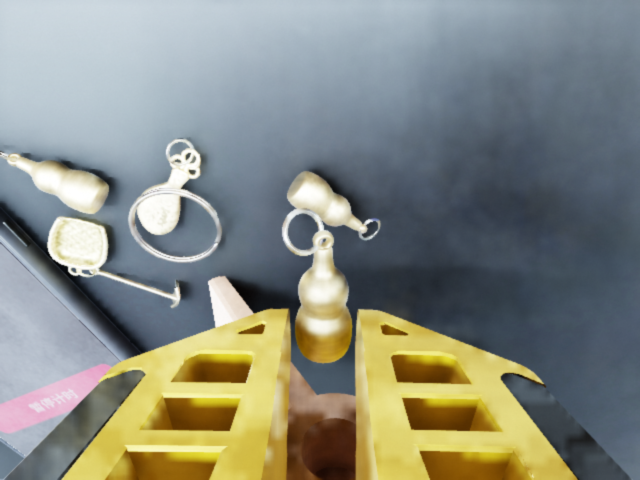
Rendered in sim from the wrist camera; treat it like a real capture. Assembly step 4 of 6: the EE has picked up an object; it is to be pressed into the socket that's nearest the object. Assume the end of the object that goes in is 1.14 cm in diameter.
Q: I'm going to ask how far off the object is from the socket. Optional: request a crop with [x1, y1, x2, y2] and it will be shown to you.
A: [110, 80, 500, 470]
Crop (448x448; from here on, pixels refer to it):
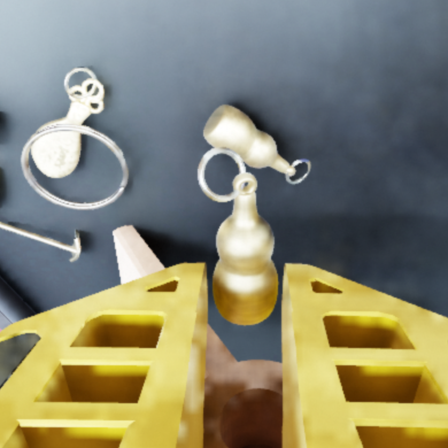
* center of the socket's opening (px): (259, 422)
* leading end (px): (245, 307)
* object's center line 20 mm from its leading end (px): (245, 213)
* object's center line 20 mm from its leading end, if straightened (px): (244, 215)
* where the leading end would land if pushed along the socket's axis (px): (245, 388)
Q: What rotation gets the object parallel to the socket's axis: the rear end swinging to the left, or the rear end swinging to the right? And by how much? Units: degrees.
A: 0°
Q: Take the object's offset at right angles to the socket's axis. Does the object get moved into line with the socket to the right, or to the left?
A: right
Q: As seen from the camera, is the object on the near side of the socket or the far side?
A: far
